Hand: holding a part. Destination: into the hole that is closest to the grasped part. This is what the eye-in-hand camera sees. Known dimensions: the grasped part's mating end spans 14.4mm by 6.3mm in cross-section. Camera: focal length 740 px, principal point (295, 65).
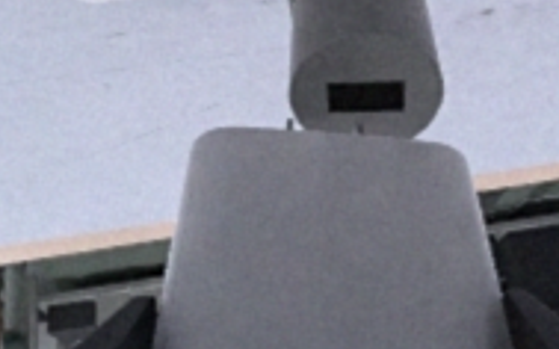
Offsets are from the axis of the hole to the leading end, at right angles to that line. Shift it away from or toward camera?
Away

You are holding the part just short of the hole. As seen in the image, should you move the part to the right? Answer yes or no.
Yes

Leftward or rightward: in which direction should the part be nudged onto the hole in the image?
Rightward

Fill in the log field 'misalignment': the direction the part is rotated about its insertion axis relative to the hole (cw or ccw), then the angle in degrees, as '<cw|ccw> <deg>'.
cw 9

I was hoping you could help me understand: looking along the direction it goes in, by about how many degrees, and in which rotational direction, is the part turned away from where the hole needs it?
9° clockwise
